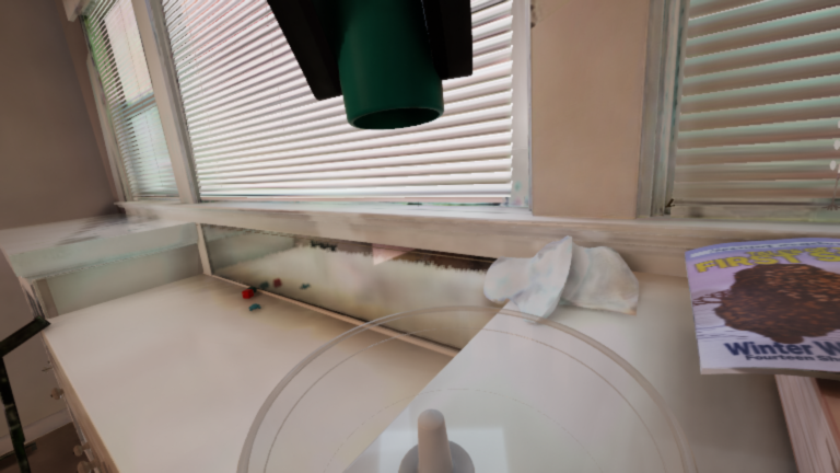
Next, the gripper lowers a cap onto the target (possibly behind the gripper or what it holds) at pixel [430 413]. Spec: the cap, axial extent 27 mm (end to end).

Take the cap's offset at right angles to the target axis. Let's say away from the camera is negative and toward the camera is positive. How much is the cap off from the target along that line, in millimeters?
-4 mm
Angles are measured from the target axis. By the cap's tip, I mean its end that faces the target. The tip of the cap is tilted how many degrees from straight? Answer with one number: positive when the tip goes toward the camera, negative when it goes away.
+7°
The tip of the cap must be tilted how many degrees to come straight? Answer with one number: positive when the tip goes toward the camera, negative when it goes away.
-7°
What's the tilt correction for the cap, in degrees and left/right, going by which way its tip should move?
2° left
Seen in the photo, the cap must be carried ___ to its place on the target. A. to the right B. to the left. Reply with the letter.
A
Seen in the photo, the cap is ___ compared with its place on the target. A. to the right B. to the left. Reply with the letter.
B
